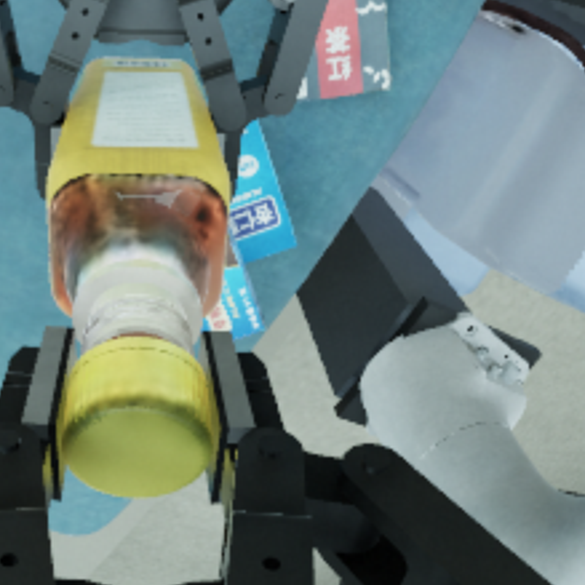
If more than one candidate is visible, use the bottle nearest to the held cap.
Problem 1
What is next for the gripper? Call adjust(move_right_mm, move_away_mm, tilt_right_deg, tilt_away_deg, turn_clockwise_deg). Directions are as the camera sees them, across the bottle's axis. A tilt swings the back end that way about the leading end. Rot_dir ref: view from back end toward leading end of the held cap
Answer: adjust(0.0, 0.0, 0, -2, 0)
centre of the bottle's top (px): (137, 368)
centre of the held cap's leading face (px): (137, 387)
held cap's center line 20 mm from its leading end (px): (137, 453)
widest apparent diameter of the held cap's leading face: 138 px
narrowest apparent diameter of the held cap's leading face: 98 px
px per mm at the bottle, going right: 4.3
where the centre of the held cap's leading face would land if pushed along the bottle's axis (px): (137, 368)
